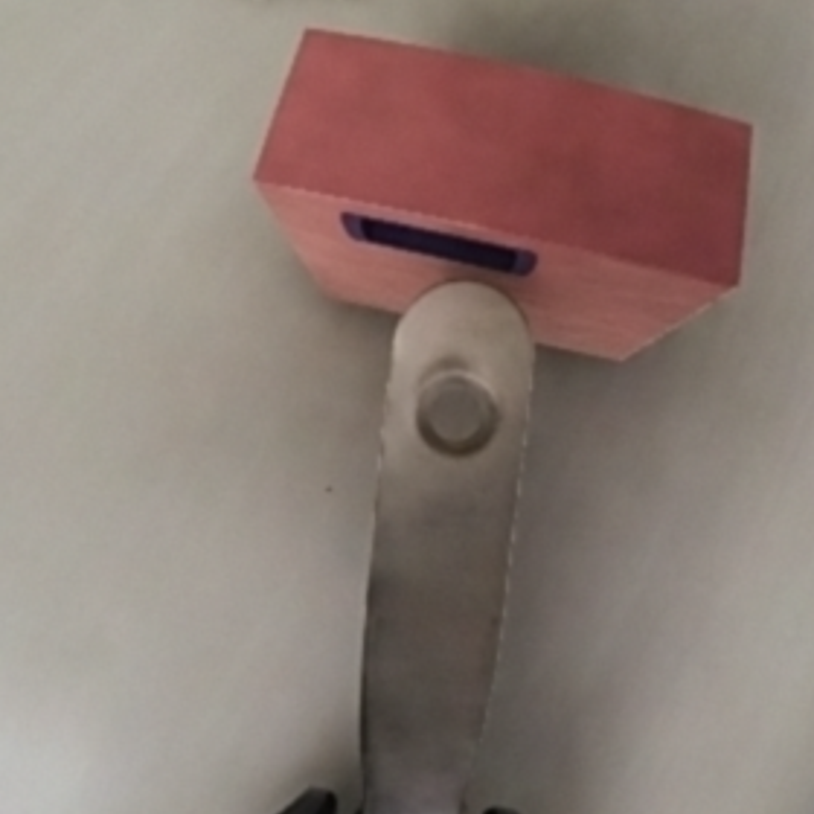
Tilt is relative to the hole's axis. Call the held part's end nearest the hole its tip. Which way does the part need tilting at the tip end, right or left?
Right

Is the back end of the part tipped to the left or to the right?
right

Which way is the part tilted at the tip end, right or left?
Left

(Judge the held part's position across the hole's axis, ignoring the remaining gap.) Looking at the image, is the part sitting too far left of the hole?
No

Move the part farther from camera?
No

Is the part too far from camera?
Yes

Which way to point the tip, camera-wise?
Away from the camera.

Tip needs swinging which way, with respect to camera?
Away from the camera.

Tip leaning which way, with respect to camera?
Toward the camera.
